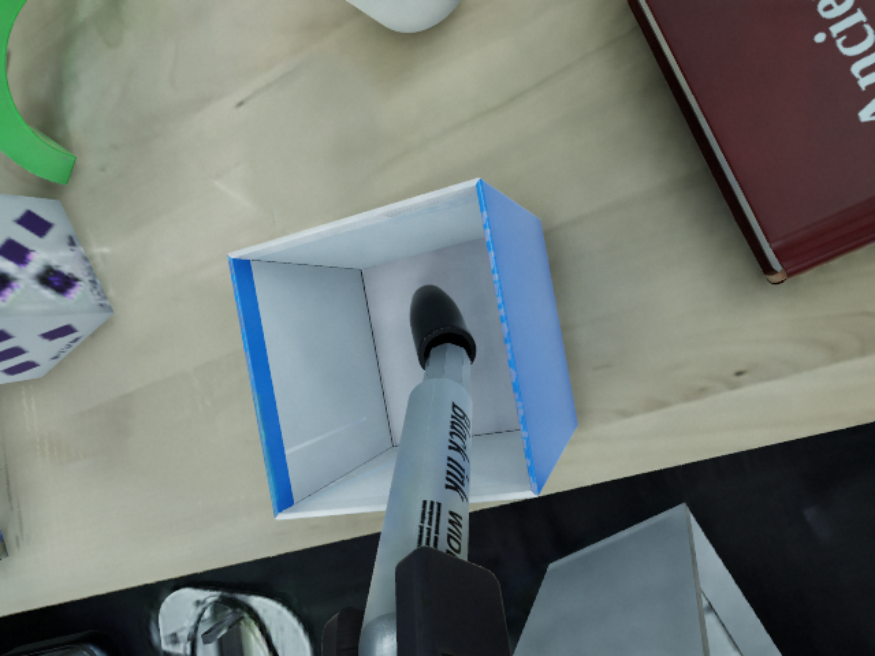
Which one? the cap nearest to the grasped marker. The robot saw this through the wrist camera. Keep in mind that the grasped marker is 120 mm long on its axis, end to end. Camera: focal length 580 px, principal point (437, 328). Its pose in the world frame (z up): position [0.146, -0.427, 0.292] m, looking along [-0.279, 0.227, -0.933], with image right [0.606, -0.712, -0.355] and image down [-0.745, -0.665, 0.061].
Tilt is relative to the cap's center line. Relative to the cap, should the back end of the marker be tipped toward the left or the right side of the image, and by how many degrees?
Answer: Toward the right side, 13 degrees

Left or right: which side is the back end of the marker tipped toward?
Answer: Left

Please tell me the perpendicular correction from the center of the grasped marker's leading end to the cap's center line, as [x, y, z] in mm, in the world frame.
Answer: [1.5, 0.7, 0.5]

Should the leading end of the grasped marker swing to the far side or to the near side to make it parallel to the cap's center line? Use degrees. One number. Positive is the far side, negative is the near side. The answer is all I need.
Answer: -4

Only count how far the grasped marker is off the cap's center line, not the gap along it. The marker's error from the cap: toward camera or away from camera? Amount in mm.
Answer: Away from camera, 1.6 mm.

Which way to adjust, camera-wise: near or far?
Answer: Near.

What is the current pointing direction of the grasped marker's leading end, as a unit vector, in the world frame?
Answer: [0.14, 0.45, -0.88]

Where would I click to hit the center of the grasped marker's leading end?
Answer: (448, 362)

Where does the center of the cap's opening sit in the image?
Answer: (447, 353)

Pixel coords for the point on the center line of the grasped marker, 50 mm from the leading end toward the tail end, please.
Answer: (438, 449)

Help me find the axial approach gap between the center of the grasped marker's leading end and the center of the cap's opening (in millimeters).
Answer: 3.1 mm

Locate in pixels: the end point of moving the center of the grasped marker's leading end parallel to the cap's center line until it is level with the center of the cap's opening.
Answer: (447, 357)

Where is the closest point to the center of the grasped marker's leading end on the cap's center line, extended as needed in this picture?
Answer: (449, 357)

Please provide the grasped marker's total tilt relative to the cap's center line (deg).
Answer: 13 degrees
